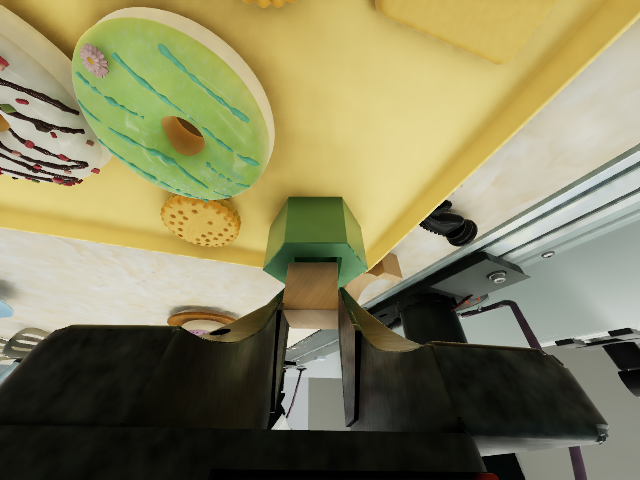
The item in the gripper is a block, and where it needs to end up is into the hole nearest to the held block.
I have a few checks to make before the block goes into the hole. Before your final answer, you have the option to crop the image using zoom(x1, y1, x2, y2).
zoom(240, 240, 350, 350)
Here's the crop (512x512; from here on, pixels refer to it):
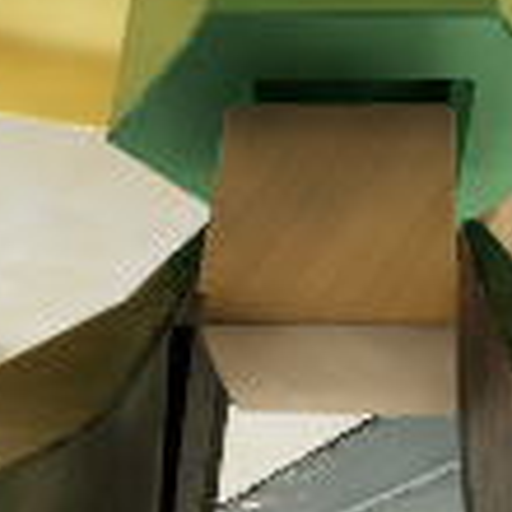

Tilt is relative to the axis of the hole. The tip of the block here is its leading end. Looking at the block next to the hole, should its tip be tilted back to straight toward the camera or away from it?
Its tip should be tilted back toward the camera.

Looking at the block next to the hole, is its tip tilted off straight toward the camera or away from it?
Its tip is tilted off away from the camera.

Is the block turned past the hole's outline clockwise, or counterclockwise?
counterclockwise

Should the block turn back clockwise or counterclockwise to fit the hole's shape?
clockwise

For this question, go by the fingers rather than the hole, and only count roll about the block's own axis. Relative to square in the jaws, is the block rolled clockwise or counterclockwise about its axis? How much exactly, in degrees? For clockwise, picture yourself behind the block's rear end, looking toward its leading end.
counterclockwise, 5°

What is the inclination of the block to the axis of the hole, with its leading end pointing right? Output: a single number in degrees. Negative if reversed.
+3
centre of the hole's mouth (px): (352, 142)
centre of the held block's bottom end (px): (348, 163)
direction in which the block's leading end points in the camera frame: [0.04, -0.75, 0.65]
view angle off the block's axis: 58°
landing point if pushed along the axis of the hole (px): (348, 143)
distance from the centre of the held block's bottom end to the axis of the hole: 0.8 mm
